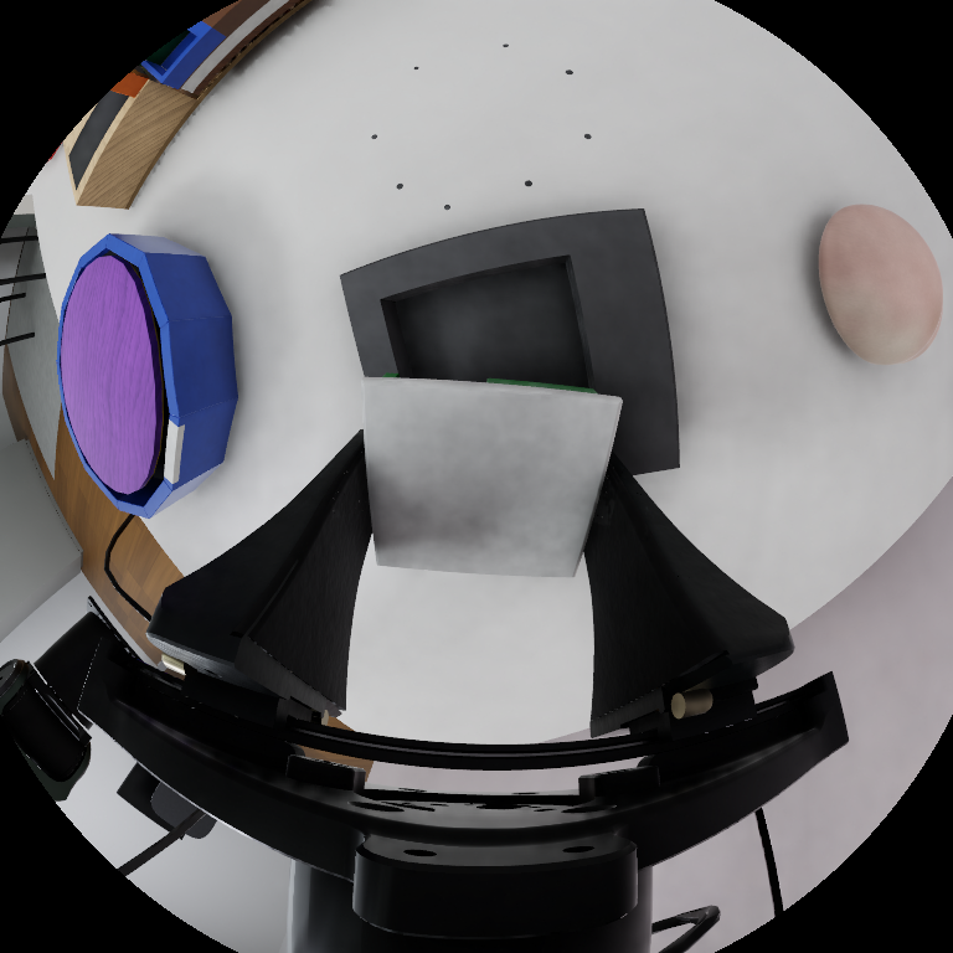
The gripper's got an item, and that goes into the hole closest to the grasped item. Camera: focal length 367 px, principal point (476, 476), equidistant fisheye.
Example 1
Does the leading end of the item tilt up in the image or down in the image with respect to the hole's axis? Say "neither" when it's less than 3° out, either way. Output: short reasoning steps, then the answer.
Leading end at (484, 454)
20 mm back along its center line: (484, 490)
If it were straight, that would be at (475, 481)
The difference has a component of 8.6 px down in the image
At about 3.72 px/mm, that's 8.6 / 3.72 = 2.3 mm
Its tail end leans asin(2.3 / 20) = 7° that way, so its leading end points up in the image
So: Up

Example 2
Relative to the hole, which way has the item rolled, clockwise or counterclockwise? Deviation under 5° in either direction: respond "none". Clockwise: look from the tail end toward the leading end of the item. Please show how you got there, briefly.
Across its leading end, its midline runs from (387, 448) to (579, 462)
Matched to the hole, that would run from (392, 473) to (580, 436)
So it's rolled about 17° clockwise
So: Clockwise

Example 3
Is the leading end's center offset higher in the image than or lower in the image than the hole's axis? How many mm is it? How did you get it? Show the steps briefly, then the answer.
Leading end at (484, 454), hole at (488, 348)
Gap along the axis ≈ 8.7 mm
Pushed straight in, it lands at (487, 445)
Its miss has a component of 97.8 px down in the image
Scale that way ≈ 3.21 px/mm
Offset = 97.8 / 3.21 = 30.5 mm
So: Lower, 30.5 mm
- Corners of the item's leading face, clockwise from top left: (385, 372), (593, 388), (565, 523), (391, 512)
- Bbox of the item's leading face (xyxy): [385, 372, 593, 523]
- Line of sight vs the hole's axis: 6°
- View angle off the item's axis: 26°
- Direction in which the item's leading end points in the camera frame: [0.02, -0.49, 0.87]
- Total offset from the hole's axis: 30.5 mm
